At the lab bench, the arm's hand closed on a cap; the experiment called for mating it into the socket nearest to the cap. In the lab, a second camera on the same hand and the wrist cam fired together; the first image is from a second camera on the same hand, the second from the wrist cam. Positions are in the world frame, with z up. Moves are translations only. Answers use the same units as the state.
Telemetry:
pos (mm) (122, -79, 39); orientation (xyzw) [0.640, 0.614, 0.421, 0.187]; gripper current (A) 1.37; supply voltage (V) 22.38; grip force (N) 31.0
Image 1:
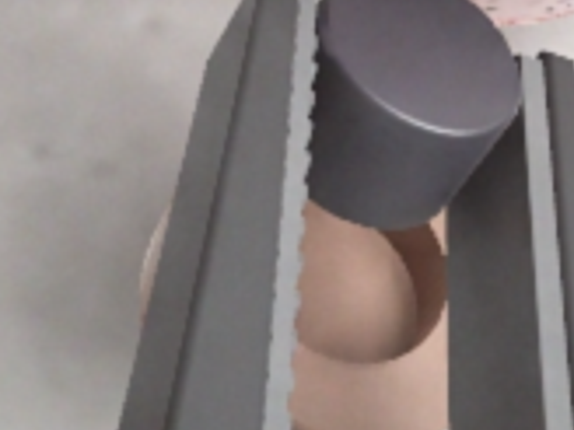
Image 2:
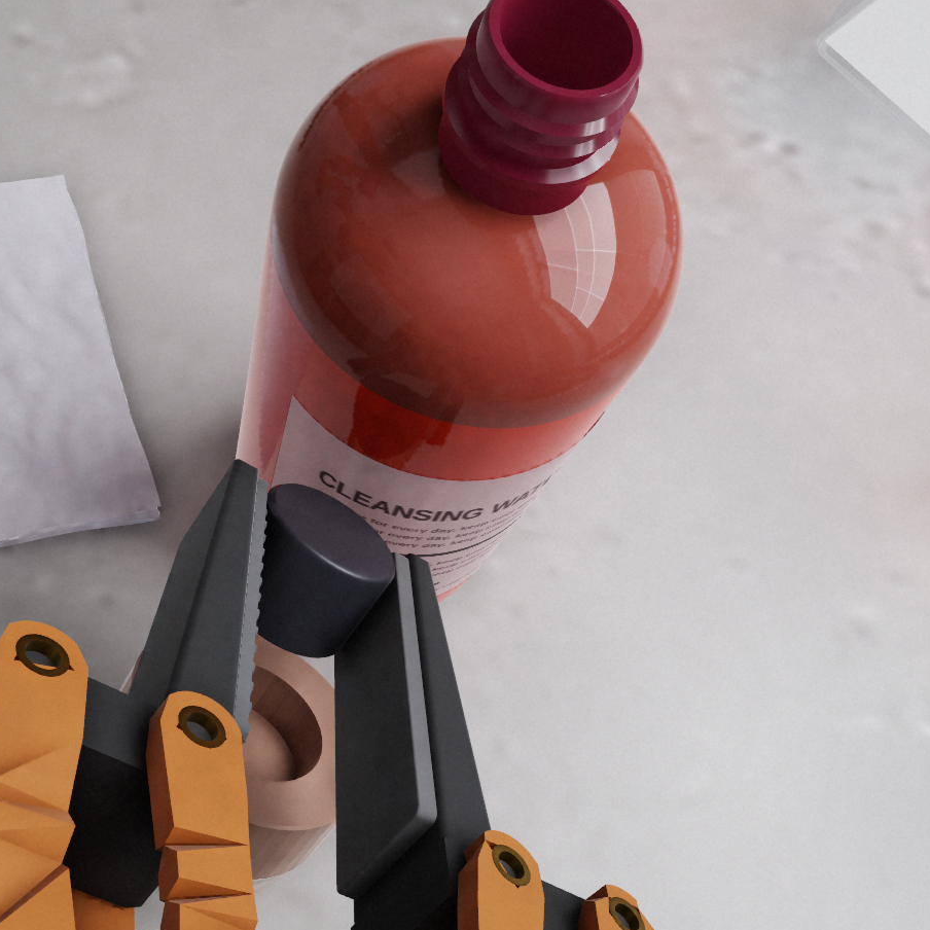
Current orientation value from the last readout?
[0.640, 0.614, 0.421, 0.187]

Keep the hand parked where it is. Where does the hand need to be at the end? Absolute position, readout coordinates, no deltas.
(122, -79, 39)
